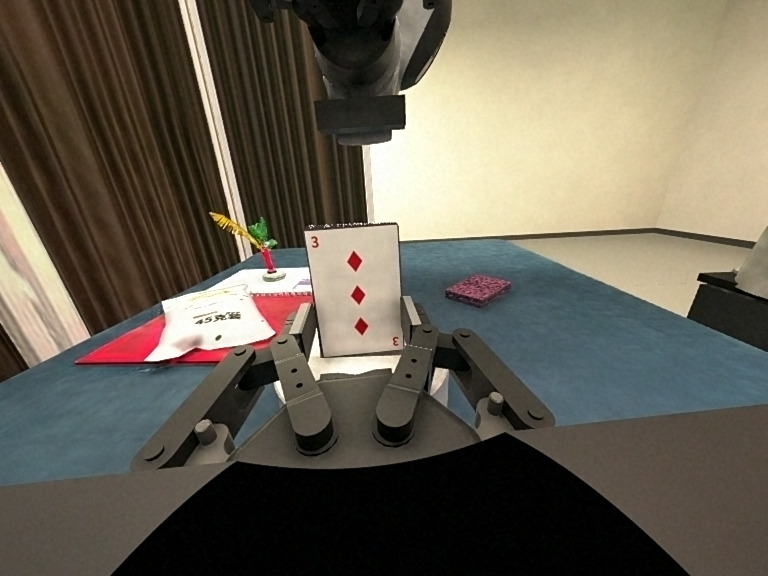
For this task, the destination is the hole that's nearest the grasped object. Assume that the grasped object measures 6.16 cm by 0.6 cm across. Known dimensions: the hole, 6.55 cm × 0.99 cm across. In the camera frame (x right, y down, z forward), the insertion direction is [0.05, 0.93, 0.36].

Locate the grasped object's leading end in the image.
(363, 352)
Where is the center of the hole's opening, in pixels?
(362, 352)
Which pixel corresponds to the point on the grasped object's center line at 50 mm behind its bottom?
(357, 286)
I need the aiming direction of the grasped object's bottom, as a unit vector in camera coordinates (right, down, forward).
[0.05, 0.95, 0.29]
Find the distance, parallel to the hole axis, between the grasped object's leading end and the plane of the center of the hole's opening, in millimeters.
1 mm
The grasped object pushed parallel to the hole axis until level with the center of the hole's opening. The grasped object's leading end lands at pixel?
(363, 352)
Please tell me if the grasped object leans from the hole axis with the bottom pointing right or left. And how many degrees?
Left, 1°
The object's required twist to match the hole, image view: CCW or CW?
CW
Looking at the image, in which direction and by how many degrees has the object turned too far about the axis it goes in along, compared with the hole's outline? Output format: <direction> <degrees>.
counterclockwise 5
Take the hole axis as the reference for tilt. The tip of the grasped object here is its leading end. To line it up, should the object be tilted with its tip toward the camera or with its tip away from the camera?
Tilt it 4° with its tip away from the camera.
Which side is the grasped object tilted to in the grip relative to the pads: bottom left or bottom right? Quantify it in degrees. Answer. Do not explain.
Right, 1°
